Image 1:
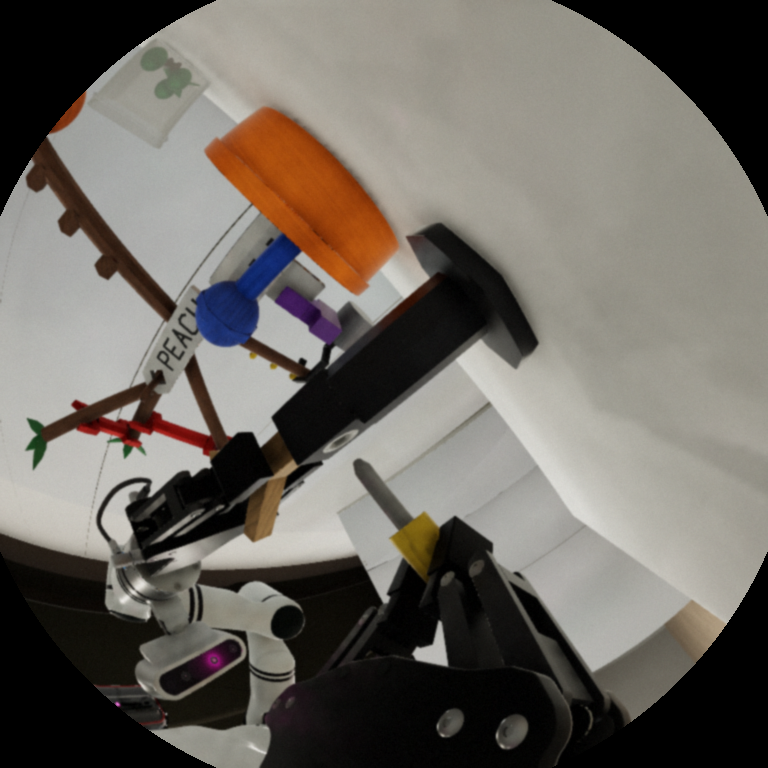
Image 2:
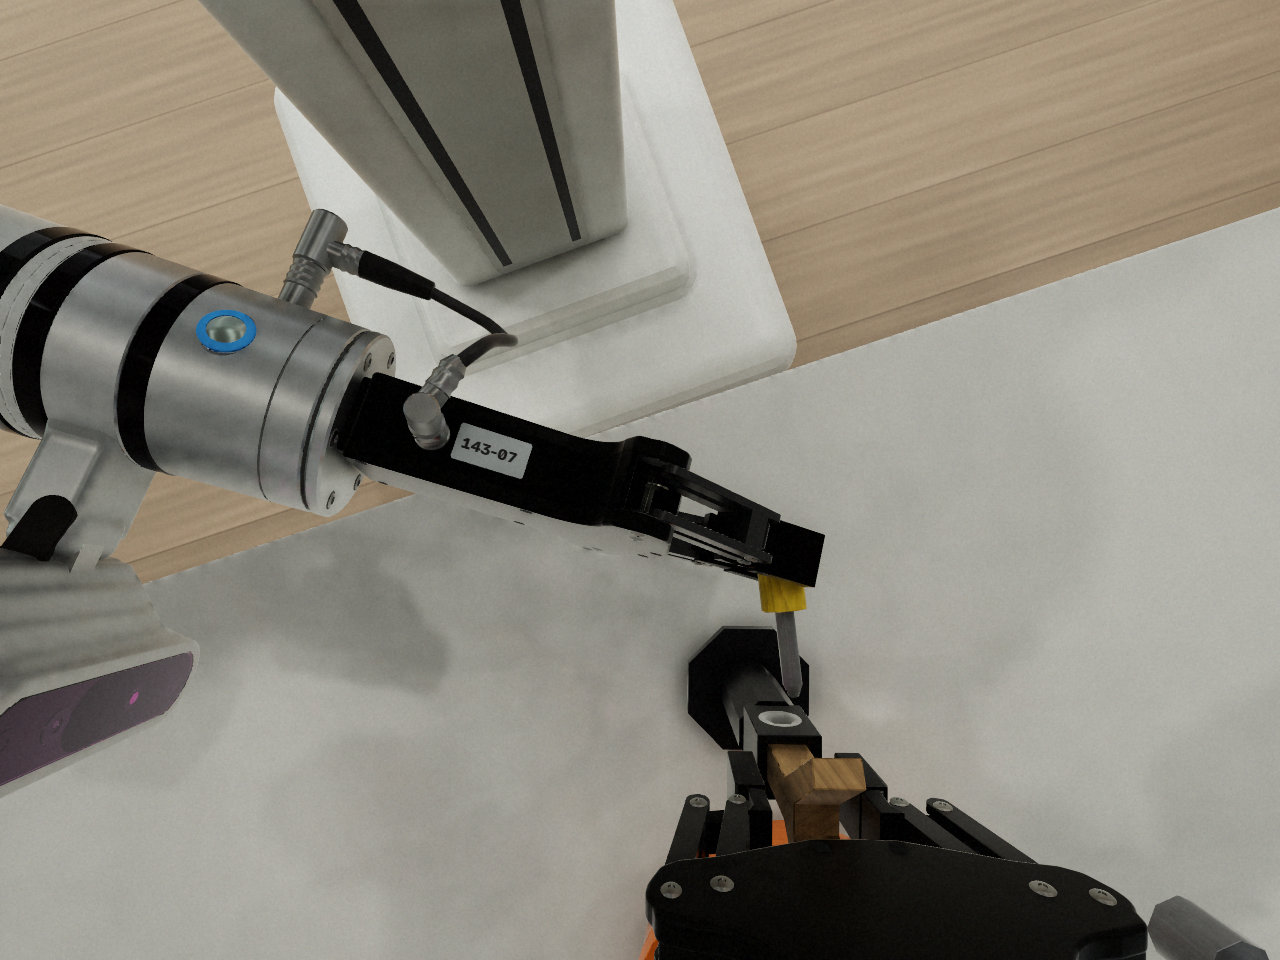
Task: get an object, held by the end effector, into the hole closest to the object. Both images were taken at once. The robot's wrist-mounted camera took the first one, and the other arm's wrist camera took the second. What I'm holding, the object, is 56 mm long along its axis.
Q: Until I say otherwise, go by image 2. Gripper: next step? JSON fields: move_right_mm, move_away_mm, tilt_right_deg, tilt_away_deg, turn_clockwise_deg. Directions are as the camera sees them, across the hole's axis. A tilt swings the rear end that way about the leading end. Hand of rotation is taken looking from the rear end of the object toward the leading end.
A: {"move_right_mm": -4.5, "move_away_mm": 0.2, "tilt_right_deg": 7, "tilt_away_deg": -5, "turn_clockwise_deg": 0}
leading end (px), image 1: (356, 460)
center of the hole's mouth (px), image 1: (340, 441)
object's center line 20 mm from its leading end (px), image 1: (391, 506)
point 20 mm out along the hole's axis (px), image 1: (373, 491)
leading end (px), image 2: (794, 696)
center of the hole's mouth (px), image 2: (779, 718)
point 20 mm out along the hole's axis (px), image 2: (780, 658)
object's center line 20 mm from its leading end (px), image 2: (786, 635)
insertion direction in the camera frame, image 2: [-0.01, 1.00, -0.02]
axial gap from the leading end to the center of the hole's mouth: 7.6 mm
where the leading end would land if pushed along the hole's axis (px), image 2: (793, 720)
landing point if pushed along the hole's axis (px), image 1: (344, 442)
